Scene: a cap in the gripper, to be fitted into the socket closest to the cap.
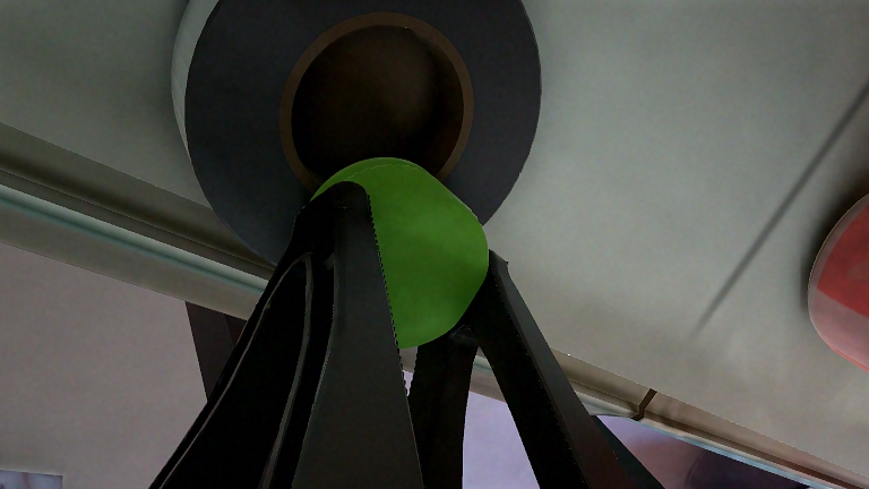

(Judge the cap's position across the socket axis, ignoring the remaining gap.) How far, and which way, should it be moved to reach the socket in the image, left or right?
3 mm right
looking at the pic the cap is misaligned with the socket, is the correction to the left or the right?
to the right
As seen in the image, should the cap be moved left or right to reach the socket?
Right
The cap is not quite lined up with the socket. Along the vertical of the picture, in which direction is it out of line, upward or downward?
Downward
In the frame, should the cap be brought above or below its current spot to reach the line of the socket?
Above
